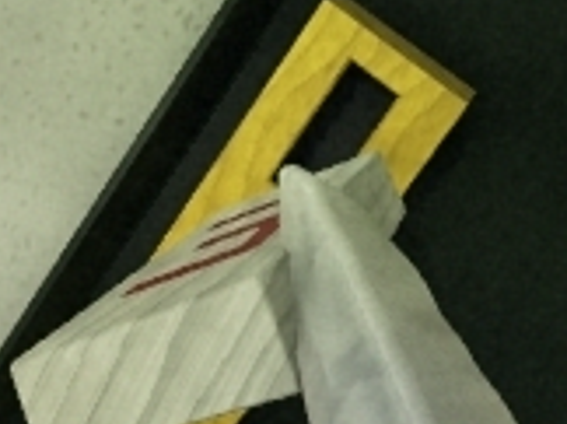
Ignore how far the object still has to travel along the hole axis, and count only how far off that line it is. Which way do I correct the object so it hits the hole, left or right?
left

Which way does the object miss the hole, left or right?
right

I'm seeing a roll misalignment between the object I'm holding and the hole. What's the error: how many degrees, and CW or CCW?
31° CW

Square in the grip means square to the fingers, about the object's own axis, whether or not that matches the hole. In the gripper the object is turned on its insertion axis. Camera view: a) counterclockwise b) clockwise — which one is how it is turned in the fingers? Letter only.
b

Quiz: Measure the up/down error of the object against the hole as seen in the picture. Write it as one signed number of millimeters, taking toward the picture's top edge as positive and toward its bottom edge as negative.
-4.2 mm

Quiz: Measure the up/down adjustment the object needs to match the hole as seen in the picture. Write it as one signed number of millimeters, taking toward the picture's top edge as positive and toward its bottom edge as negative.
+4.2 mm

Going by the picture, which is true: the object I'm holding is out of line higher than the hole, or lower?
lower
